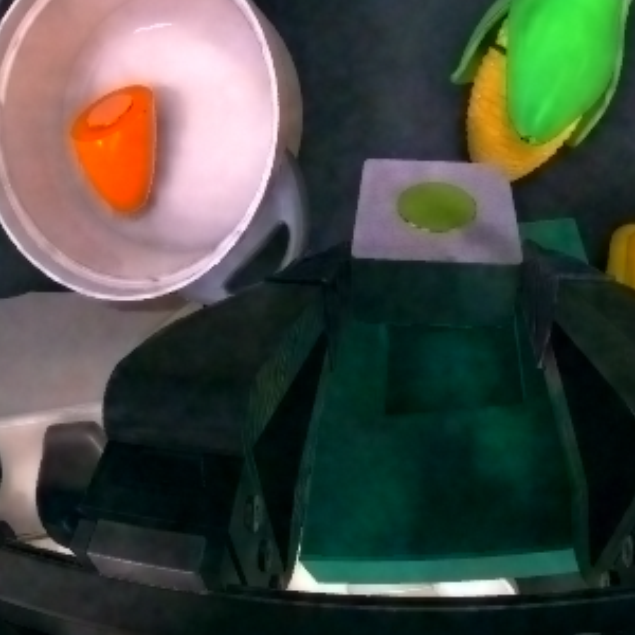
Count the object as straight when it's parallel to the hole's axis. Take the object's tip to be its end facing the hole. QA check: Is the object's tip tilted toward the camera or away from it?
The tip is tilted 4° away from the camera.
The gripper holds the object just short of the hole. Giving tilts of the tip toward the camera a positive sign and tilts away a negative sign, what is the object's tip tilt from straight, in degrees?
-4°
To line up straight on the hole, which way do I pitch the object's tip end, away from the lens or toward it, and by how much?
Toward the lens, 4°
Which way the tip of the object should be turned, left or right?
It should be turned to the right.
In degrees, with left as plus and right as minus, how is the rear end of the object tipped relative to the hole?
-11°
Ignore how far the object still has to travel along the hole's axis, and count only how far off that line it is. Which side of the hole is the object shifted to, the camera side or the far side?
The far side, 11.2 mm.
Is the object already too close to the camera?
No
